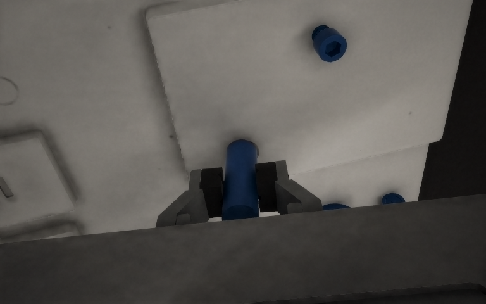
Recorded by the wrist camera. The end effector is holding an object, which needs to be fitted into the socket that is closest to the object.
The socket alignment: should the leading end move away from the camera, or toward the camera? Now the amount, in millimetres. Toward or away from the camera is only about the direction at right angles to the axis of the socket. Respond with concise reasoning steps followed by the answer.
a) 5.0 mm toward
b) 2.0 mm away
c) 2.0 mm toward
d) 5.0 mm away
Leading end at (241, 151), socket at (244, 153)
Gap along the axis ≈ 3.5 mm
Pushed straight in, it lands at (240, 147)
Its miss has a component of 7.2 px toward the camera
Scale that way ≈ 1.45 px/mm
Offset = 7.2 / 1.45 = 5.0 mm
=> d
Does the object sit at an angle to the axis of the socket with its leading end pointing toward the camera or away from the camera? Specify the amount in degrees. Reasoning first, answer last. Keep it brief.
Leading end at (241, 151)
30 mm back along its center line: (241, 188)
If it were straight, that would be at (254, 190)
The difference has a component of 4.6 px toward the camera
At about 1.53 px/mm, that's 4.6 / 1.53 = 3.0 mm
Its tail end leans asin(3.0 / 30) = 6° that way, so its leading end points away from the camera
=> 6 deg away
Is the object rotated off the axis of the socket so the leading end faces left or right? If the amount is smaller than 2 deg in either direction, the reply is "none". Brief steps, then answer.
Leading end at (241, 151)
30 mm back along its center line: (241, 188)
If it were straight, that would be at (254, 190)
The difference has a component of 12.5 px left
At about 2.14 px/mm, that's 12.5 / 2.14 = 5.8 mm
Its tail end leans asin(5.8 / 30) = 11° that way, so its leading end points right
=> right
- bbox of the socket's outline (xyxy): [228, 141, 259, 165]
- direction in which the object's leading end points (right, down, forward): [0.01, -0.58, 0.82]
